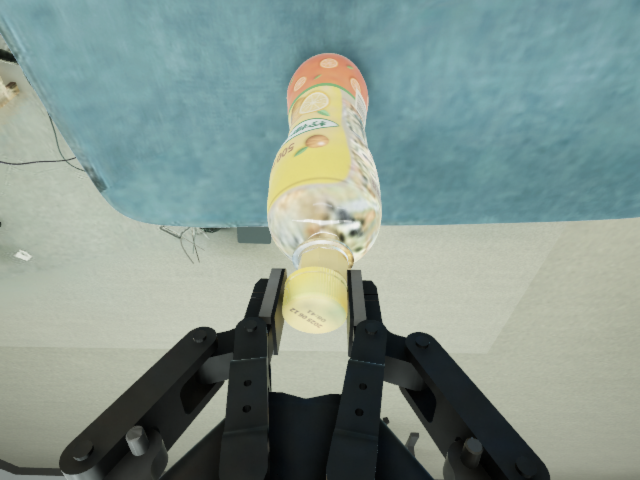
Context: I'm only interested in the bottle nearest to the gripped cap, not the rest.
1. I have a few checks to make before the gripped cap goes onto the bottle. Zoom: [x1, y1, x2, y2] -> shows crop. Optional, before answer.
[260, 250, 360, 350]
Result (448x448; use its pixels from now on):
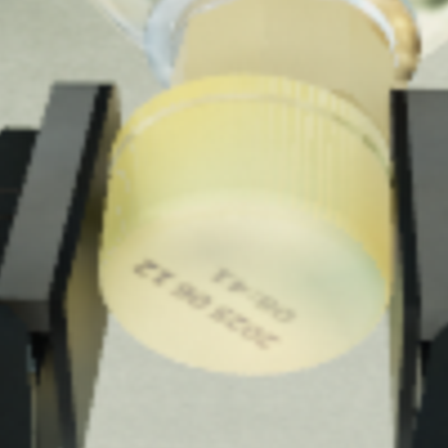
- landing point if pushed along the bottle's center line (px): [252, 151]
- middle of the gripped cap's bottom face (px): [251, 170]
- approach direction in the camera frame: [0.03, -0.72, 0.69]
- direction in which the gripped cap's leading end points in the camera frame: [0.04, -0.67, 0.74]
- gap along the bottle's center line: 3 mm
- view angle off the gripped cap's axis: 49°

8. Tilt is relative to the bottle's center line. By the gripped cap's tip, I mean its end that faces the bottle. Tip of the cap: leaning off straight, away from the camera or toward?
Away

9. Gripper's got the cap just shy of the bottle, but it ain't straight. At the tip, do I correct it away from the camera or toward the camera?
Toward

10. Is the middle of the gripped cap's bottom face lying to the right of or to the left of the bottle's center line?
left

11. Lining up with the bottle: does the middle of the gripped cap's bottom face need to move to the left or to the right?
right
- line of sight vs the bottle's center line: 53°
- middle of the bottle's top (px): [279, 151]

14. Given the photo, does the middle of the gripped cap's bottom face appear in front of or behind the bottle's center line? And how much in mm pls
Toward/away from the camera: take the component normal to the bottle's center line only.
0 mm
